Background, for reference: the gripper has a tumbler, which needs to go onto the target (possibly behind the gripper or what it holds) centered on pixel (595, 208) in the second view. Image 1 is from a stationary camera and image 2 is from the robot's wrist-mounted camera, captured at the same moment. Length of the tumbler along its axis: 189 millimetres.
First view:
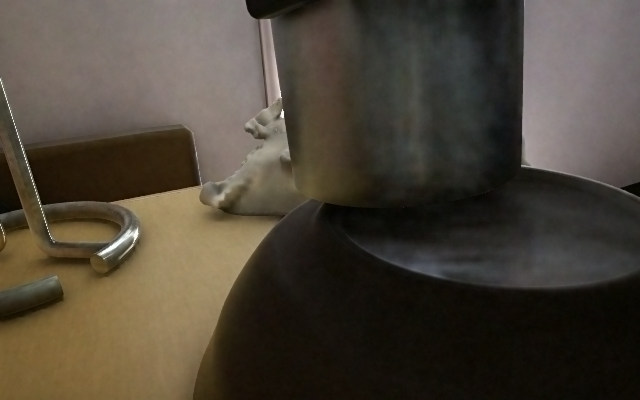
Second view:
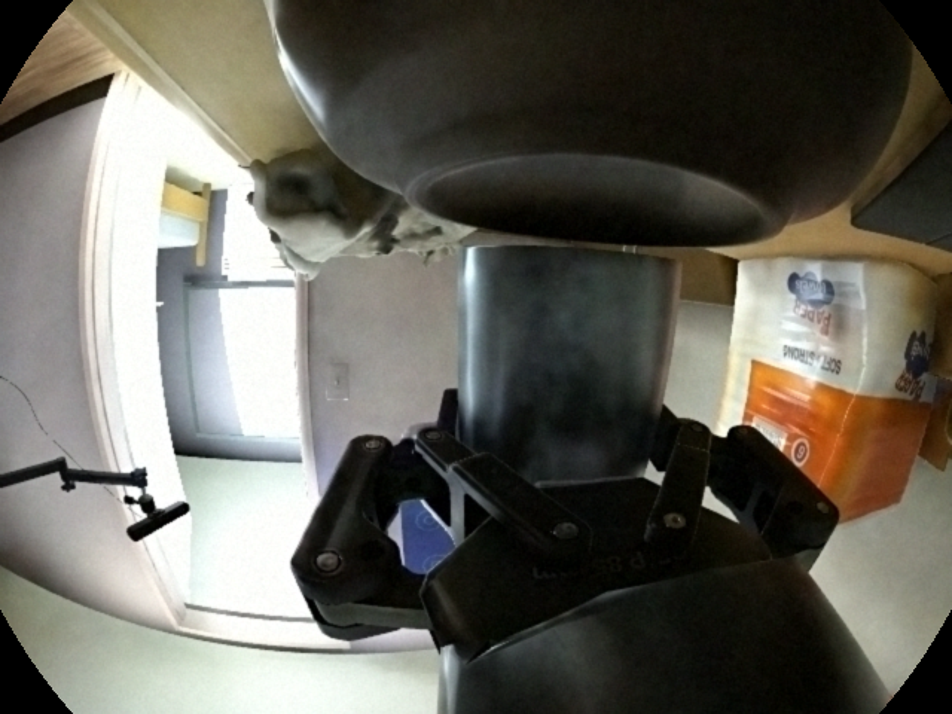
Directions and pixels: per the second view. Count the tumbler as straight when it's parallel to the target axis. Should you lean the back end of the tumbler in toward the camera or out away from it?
toward
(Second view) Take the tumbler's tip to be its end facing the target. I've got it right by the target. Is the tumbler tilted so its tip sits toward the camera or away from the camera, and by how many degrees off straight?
Tip toward the camera, 5°
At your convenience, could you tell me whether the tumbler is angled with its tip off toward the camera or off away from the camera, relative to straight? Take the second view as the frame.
Toward
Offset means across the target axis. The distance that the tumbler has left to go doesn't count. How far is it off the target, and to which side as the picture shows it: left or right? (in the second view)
7.2 mm to the left
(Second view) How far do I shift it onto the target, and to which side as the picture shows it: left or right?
7.2 mm to the right
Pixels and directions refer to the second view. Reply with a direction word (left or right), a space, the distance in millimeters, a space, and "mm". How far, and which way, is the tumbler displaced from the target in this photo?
left 7.2 mm
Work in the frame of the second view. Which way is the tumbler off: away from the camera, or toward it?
away
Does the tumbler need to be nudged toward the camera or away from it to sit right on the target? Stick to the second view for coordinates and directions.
Toward it
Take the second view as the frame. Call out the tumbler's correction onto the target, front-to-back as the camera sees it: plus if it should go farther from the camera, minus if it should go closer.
-30.9 mm
